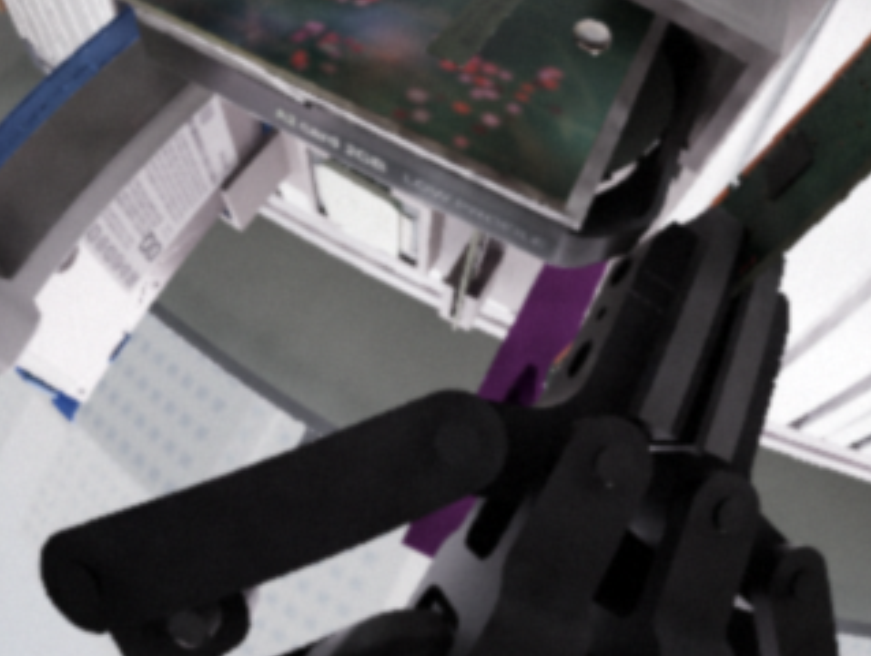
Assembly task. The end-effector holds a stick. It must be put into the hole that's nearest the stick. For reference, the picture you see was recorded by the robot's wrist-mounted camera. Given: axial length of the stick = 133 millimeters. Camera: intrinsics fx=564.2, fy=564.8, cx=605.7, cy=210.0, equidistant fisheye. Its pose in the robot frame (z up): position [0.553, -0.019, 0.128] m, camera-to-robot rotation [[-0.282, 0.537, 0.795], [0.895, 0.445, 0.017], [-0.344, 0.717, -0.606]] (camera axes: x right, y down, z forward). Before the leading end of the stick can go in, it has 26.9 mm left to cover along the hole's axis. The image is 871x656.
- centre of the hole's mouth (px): [510, 415]
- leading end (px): [538, 410]
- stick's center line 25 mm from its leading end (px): [592, 362]
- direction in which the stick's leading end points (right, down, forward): [-0.55, 0.65, 0.53]
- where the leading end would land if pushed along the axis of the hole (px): [519, 429]
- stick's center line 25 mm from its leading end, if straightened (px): [563, 385]
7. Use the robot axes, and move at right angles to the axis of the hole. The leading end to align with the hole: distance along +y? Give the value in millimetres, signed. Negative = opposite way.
-4.0
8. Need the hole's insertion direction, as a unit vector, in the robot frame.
[1.00, -0.03, 0.00]
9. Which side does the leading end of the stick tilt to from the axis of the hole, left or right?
left
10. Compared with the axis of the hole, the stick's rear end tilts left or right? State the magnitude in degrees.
16° right
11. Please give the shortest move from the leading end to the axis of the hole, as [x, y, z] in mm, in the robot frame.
[-0.1, -4.0, -2.5]
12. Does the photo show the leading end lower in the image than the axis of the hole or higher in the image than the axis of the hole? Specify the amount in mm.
3.8 mm lower
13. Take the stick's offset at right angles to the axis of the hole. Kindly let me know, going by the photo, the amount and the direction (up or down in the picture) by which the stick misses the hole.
Down, 3.8 mm
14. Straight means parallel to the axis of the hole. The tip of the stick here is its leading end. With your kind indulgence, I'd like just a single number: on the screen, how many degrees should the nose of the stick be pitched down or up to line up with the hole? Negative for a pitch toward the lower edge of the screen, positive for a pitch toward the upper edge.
+15°
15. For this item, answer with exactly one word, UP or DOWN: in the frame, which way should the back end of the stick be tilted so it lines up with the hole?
DOWN
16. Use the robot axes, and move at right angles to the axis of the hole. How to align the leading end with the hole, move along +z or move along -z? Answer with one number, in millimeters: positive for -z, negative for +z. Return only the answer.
2.5
